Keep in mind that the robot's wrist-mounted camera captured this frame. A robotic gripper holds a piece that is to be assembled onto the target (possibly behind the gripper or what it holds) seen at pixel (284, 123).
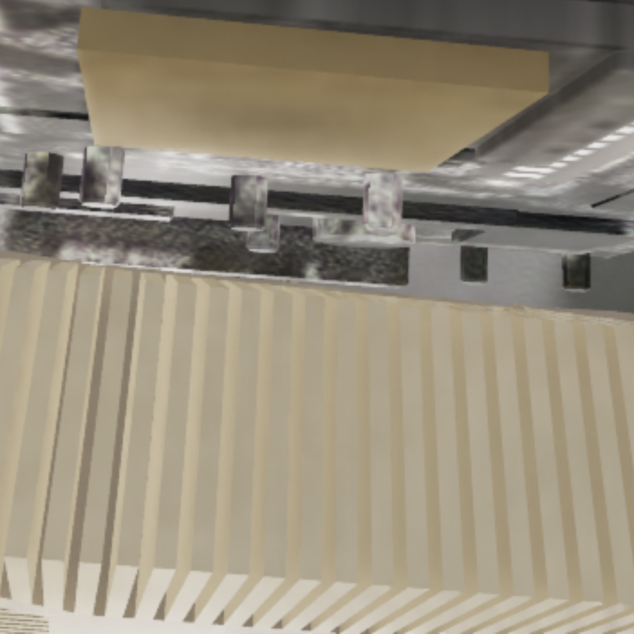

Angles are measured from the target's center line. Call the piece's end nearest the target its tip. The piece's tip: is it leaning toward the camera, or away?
away

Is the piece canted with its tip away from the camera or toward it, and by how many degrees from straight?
Tip away from the camera, 18°

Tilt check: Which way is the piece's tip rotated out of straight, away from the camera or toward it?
The tip is rotated 18° away from the camera.
